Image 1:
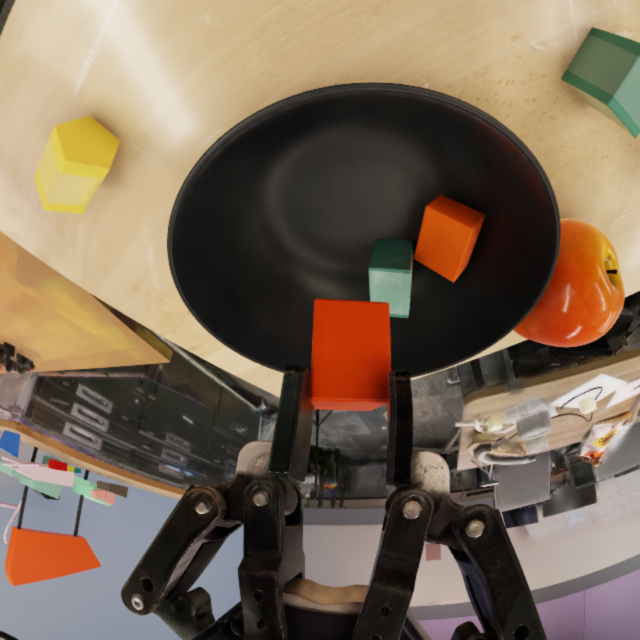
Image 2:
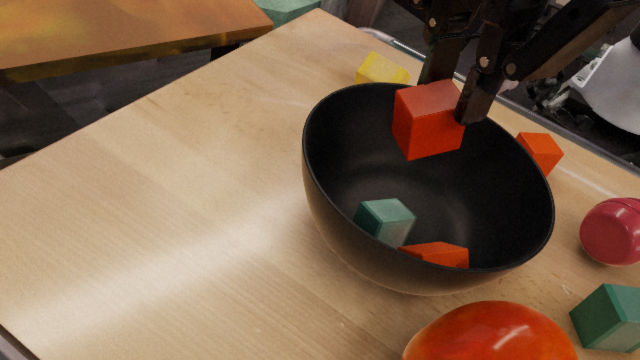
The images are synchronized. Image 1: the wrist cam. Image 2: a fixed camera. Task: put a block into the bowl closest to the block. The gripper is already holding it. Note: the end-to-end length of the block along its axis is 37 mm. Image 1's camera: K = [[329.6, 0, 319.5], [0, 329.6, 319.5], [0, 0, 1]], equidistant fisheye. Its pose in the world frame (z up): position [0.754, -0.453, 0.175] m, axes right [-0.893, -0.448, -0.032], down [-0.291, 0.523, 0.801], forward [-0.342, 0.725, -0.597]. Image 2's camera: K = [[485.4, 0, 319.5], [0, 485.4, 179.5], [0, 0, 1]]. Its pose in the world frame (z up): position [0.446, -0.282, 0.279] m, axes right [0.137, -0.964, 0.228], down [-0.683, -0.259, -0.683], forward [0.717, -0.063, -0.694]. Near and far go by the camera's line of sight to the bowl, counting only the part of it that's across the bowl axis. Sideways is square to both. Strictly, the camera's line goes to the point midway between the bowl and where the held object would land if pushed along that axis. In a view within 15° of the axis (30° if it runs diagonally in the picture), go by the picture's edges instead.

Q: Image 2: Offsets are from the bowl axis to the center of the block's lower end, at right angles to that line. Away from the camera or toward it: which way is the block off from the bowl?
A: away
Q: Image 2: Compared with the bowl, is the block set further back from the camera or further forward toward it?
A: Further back
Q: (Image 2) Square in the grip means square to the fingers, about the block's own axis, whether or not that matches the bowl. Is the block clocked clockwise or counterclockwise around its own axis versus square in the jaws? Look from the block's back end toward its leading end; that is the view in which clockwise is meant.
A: clockwise
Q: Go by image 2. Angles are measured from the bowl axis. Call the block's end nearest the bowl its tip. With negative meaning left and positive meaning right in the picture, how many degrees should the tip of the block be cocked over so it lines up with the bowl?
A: -12°
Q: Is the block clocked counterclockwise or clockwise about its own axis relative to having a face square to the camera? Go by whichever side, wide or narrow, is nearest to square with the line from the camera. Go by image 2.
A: counterclockwise
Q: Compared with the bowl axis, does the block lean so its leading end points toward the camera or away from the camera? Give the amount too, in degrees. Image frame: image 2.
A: away, 11 degrees
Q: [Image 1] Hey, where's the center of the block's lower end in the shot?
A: (347, 317)
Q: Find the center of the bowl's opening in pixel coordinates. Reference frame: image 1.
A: (369, 295)
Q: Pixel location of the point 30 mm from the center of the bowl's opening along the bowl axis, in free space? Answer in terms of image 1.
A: (373, 356)
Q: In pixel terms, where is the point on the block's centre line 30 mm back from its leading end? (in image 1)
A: (345, 389)
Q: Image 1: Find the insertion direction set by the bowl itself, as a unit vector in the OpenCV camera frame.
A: [0.03, -0.80, 0.60]
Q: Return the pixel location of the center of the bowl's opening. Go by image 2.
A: (430, 160)
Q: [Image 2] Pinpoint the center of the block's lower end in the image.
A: (424, 140)
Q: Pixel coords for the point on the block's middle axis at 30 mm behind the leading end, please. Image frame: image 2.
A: (430, 105)
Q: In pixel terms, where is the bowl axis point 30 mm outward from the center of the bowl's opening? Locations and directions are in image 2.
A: (449, 125)
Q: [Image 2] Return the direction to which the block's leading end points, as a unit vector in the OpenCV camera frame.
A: [0.05, 0.64, 0.76]
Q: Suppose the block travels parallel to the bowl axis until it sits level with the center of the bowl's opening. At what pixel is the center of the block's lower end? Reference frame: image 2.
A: (419, 151)
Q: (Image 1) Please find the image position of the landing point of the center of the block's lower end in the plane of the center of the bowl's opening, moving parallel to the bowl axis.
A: (346, 299)
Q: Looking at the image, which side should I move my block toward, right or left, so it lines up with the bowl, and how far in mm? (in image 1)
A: Right, 9.6 mm
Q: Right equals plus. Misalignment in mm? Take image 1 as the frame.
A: -9.6 mm
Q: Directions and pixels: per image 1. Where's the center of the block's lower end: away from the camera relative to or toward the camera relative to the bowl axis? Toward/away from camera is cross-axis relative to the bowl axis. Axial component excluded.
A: away
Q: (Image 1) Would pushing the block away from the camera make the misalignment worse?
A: Yes
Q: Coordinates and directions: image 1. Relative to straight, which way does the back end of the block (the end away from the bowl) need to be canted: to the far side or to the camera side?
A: Camera side
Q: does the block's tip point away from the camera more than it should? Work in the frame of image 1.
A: no
